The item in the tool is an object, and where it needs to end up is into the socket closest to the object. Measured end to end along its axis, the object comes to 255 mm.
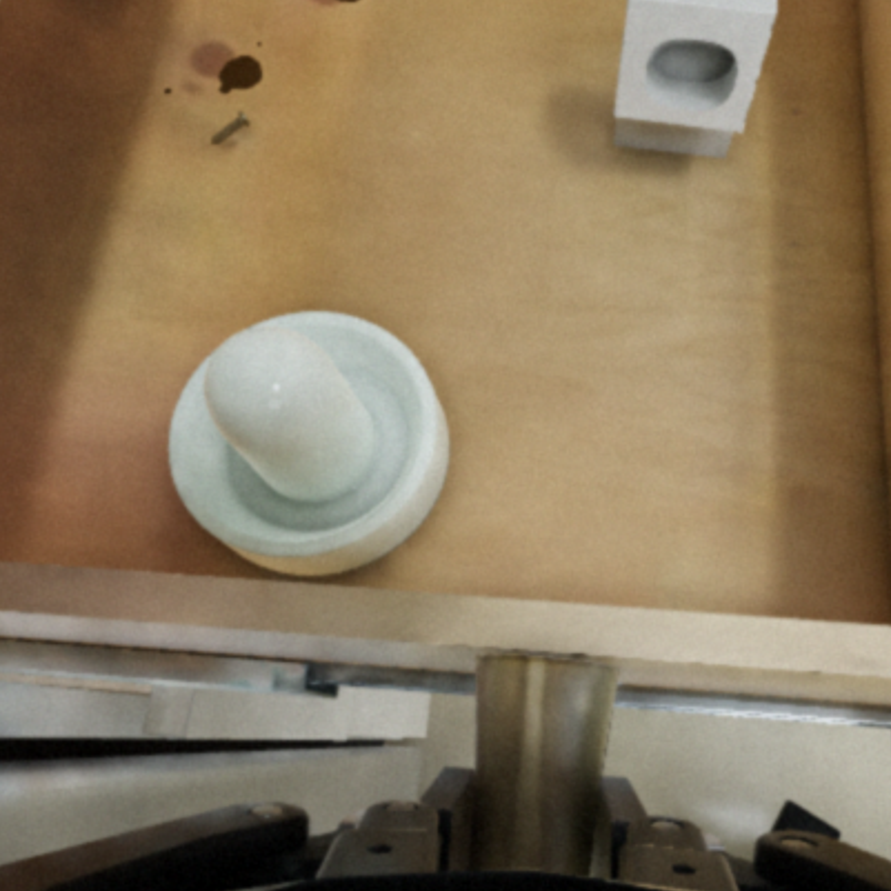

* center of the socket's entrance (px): [690, 76]
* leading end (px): [548, 661]
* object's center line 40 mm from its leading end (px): [530, 848]
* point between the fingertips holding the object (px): [532, 820]
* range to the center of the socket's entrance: 30.4 cm
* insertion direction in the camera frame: [0.16, -0.88, 0.45]
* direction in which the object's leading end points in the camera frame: [0.10, -0.96, 0.25]
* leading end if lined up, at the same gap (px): [627, 649]
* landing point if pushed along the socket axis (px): [640, 115]
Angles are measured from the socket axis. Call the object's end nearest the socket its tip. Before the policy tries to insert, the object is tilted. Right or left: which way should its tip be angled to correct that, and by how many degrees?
Right, 3.6 degrees
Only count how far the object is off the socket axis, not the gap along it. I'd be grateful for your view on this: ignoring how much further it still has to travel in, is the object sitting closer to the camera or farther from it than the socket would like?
farther
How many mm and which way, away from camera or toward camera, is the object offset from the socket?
14 mm away from the camera.
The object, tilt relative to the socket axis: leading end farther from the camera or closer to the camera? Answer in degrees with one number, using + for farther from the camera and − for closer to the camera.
-12.8
